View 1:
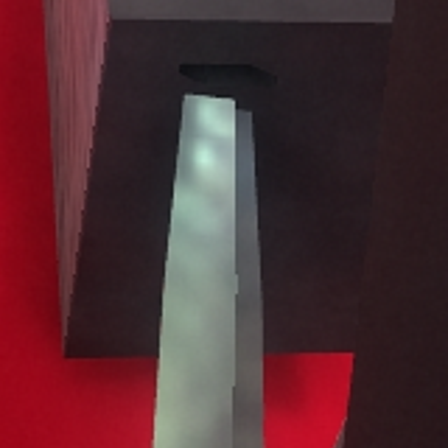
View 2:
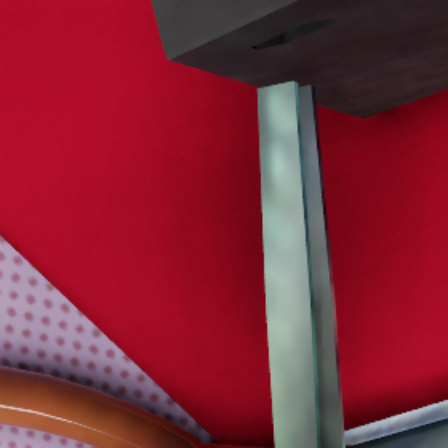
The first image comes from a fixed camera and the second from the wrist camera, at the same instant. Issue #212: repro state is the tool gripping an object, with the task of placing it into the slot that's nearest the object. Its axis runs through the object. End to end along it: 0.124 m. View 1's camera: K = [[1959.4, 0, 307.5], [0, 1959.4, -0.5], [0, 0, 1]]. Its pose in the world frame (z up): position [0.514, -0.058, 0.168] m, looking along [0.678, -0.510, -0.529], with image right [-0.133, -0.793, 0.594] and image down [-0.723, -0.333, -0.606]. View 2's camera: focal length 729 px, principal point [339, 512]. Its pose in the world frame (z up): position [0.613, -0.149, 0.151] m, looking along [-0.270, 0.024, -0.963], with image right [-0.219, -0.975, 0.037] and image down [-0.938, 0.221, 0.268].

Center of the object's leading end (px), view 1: [217, 104]
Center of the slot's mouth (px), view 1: [228, 75]
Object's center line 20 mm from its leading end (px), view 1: [213, 255]
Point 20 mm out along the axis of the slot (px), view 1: [251, 235]
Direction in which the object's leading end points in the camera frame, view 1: [-0.02, -0.64, 0.77]
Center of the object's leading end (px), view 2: [285, 85]
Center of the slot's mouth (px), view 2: [293, 34]
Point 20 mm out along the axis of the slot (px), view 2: [331, 214]
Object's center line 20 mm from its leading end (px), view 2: [297, 263]
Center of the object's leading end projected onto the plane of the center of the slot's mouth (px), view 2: [275, 37]
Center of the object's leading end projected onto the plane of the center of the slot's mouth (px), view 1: [212, 66]

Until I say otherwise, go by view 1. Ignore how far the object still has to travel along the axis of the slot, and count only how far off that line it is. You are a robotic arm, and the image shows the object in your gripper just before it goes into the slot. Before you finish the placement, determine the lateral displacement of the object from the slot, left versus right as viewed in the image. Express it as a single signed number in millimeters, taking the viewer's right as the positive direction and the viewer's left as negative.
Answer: -1.5 mm

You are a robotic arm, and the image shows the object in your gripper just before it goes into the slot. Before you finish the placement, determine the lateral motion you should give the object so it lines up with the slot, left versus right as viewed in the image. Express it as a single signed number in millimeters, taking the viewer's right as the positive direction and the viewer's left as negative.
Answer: +1.5 mm

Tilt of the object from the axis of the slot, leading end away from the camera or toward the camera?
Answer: Away

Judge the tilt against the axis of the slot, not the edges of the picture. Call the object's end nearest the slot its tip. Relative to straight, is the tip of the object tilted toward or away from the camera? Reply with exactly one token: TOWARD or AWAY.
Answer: AWAY

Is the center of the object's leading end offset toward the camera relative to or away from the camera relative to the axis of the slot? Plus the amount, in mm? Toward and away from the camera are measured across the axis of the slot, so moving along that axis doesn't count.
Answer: 1.7 mm toward

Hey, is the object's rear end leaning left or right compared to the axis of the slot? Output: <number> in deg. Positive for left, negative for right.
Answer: 6

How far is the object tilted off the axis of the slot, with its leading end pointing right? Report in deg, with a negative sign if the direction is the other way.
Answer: 6
